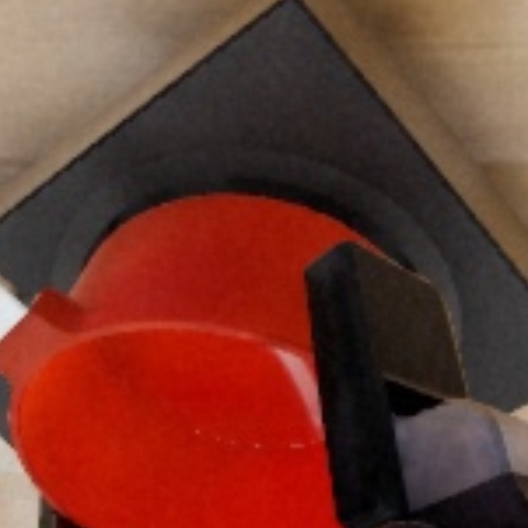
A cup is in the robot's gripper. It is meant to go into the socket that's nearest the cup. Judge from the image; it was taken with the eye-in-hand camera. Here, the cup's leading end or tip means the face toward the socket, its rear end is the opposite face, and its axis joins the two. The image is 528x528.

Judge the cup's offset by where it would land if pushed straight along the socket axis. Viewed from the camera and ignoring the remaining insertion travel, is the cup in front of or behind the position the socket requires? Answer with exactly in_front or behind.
in_front
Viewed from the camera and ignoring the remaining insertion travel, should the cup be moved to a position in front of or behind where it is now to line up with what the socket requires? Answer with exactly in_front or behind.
behind
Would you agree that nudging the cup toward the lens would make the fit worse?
Yes
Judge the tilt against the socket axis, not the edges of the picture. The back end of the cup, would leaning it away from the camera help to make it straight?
No
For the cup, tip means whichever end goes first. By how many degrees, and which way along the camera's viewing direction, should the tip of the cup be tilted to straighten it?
3° away from the camera
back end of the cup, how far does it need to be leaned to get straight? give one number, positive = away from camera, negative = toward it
-3°
